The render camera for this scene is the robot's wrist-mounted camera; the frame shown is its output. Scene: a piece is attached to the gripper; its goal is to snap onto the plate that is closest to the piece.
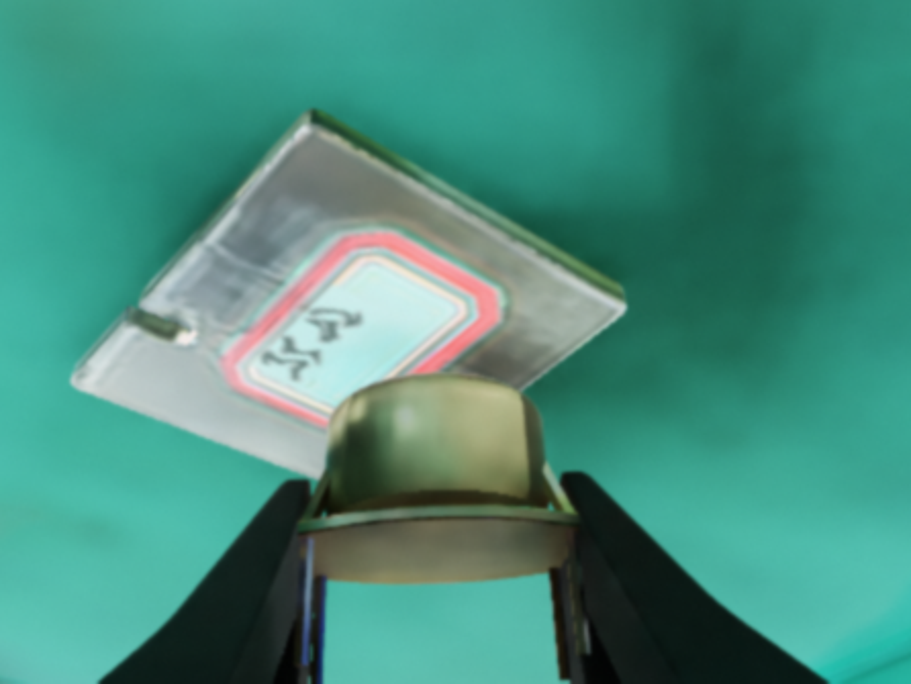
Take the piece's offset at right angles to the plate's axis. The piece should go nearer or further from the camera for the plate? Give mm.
Further, 2 mm.

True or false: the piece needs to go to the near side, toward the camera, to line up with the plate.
False

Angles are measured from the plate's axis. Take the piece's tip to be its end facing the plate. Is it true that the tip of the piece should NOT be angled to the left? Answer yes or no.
yes

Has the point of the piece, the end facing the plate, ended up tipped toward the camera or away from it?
Toward the camera

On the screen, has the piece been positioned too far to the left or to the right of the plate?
It has been positioned too far to the right.
